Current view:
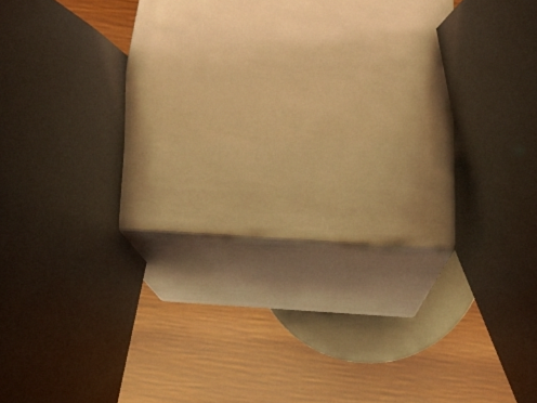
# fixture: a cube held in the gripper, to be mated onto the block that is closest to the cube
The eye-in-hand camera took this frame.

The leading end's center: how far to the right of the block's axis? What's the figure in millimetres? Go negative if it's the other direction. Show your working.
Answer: Leading end at (296, 195), block at (370, 241)
Gap along the axis ≈ 5.4 mm
Pushed straight on, it lands at (295, 196)
Its miss has a component of 74.6 px to the left
Scale that way ≈ 7.56 px/mm
Offset = 74.6 / 7.56 = 9.9 mm
Answer: -9.9
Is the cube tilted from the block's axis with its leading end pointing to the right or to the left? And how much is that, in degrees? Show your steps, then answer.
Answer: Leading end at (296, 195)
20 mm back along its center line: (291, 127)
If it were straight, that would be at (299, 187)
The difference has a component of 8.3 px to the left
At about 10.11 px/mm, that's 8.3 / 10.11 = 0.8 mm
Its tail end leans asin(0.8 / 20) = 2° that way, so its leading end points to the right
Answer: Right, 2°
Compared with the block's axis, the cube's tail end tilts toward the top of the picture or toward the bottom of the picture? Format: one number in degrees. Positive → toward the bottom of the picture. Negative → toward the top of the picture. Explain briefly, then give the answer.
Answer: Leading end at (296, 195)
20 mm back along its center line: (291, 127)
If it were straight, that would be at (299, 187)
The difference has a component of 60.8 px toward the top of the picture
At about 10.08 px/mm, that's 60.8 / 10.08 = 6.0 mm
Its tail end leans asin(6.0 / 20) = 17° that way, so its leading end points toward the bottom of the picture
Answer: -17
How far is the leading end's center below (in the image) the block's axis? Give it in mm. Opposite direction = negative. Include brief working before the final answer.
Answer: Leading end at (296, 195), block at (370, 241)
Gap along the axis ≈ 5.4 mm
Pushed straight on, it lands at (295, 196)
Its miss has a component of 44.4 px toward the top of the picture
Scale that way ≈ 7.62 px/mm
Offset = 44.4 / 7.62 = 5.8 mm
Answer: -5.8
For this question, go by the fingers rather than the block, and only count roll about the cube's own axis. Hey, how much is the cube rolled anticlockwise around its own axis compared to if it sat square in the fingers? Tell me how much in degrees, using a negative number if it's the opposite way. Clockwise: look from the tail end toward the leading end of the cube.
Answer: -9
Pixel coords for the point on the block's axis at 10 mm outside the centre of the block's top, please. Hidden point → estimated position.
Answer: (380, 243)
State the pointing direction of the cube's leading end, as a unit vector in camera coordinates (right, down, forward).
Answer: [0.02, 0.40, 0.91]
